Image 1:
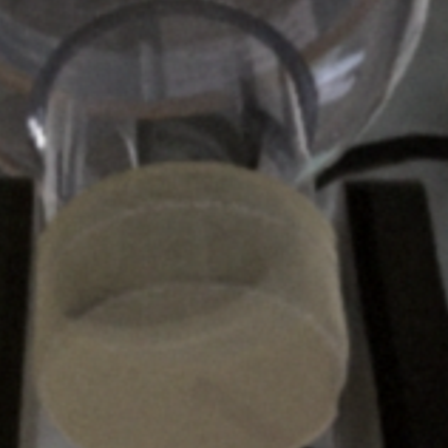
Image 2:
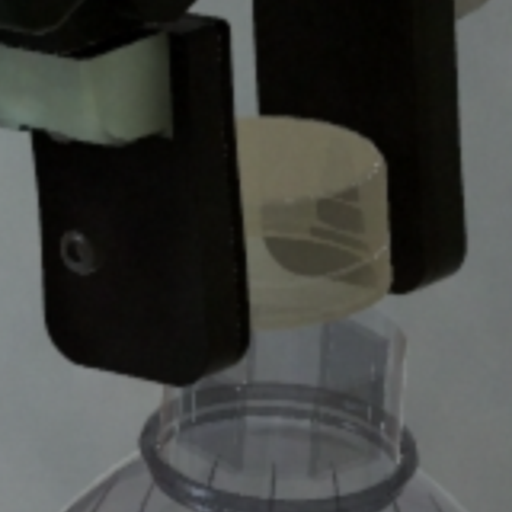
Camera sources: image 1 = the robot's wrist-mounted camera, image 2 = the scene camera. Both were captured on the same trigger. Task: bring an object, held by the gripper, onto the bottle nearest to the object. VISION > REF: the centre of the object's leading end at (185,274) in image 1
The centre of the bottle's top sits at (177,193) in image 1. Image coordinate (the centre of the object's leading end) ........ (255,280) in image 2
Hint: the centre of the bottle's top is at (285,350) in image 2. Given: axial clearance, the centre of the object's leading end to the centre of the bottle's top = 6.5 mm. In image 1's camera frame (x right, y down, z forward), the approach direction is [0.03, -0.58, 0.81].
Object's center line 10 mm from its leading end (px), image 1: (190,359)
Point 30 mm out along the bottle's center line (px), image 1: (197,436)
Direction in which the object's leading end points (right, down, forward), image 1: [0.03, -0.66, 0.75]
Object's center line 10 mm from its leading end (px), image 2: (254,188)
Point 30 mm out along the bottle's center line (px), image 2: (302,80)
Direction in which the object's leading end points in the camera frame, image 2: [0.04, 0.94, 0.35]
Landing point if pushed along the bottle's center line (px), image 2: (251,338)
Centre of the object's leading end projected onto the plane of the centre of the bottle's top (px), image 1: (181,228)
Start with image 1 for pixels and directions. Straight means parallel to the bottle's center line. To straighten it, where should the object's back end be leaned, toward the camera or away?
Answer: It should be leaned toward the camera.
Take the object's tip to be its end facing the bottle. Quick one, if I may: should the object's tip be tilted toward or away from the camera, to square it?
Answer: Away
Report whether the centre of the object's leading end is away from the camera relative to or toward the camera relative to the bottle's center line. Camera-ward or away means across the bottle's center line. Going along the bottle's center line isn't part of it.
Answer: Away
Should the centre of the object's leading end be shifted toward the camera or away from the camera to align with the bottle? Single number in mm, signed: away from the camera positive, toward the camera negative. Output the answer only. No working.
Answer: -4.1
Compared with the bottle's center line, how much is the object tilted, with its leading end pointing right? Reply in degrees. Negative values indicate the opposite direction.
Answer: 1
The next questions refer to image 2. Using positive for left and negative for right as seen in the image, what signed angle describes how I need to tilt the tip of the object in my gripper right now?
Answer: 4°
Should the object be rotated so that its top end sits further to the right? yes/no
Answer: yes
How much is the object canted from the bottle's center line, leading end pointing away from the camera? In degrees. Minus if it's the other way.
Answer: -4
